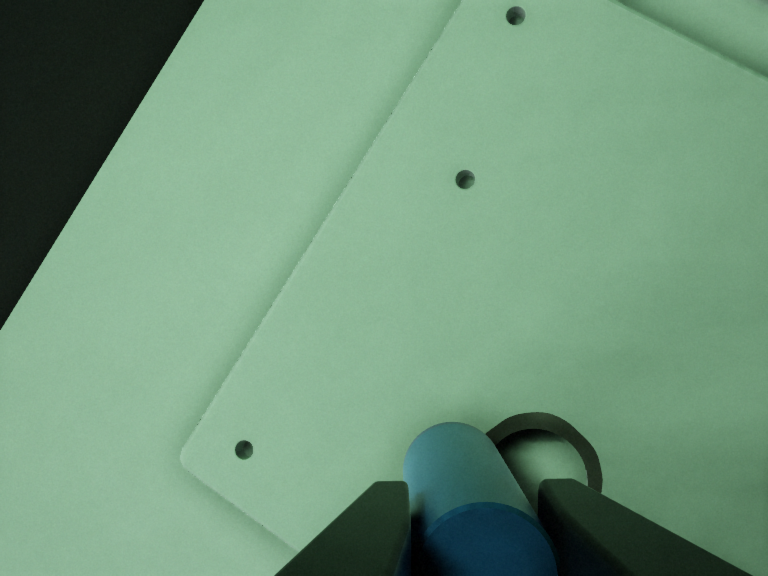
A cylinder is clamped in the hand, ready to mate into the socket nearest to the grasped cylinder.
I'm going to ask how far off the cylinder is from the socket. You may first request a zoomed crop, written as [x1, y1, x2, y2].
[310, 146, 740, 576]
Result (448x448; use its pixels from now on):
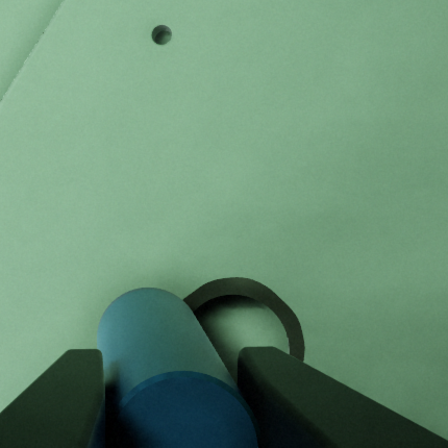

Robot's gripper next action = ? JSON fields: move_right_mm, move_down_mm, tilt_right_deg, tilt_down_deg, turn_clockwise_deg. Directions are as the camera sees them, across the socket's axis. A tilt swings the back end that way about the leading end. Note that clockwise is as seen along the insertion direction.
{"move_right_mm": 13.0, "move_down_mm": 2.1, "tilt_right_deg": -10, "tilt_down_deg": -7, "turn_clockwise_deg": 0}

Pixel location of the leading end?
(148, 338)

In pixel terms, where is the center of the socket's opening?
(234, 349)

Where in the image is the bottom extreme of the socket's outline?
(235, 404)

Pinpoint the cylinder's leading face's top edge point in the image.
(148, 286)

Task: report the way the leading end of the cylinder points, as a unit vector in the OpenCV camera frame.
[0.01, -0.01, 1.00]

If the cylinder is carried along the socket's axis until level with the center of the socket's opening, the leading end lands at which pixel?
(152, 334)
